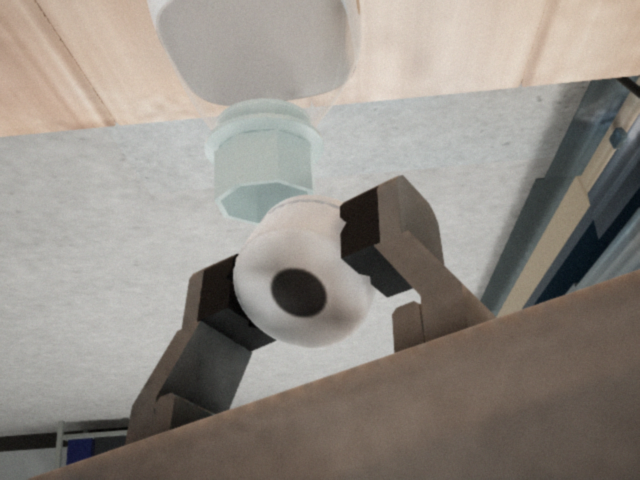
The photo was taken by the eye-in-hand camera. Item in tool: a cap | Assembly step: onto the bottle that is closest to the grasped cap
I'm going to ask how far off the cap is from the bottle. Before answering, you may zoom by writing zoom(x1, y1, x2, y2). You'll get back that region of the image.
zoom(130, 20, 490, 380)
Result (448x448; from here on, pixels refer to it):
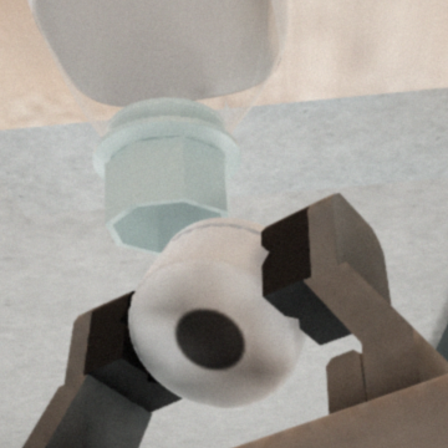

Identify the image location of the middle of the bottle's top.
(170, 229)

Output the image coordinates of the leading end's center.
(235, 290)

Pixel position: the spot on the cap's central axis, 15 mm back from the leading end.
(213, 332)

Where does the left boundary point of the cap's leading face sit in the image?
(158, 281)

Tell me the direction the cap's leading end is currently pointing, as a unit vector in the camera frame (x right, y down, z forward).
[0.26, -0.48, 0.84]

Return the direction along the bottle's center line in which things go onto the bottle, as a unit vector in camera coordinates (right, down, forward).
[-0.06, -0.92, 0.39]

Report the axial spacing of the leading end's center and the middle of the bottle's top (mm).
15.4 mm

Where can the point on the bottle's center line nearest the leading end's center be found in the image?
(173, 300)

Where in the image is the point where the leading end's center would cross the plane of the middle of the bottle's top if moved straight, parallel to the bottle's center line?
(230, 219)

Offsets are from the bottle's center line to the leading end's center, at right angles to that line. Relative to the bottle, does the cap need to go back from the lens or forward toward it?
Back from the lens, 3.2 mm.

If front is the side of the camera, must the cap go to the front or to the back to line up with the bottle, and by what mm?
To the back, 3.2 mm.

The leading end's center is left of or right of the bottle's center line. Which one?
right

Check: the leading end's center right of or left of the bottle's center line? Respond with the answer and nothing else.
right

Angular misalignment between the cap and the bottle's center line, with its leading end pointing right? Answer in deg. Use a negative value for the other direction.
18

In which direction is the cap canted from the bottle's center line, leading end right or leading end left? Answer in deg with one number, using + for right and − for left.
18

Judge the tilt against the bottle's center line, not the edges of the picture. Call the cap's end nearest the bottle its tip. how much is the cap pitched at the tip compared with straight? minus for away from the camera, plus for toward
-37°
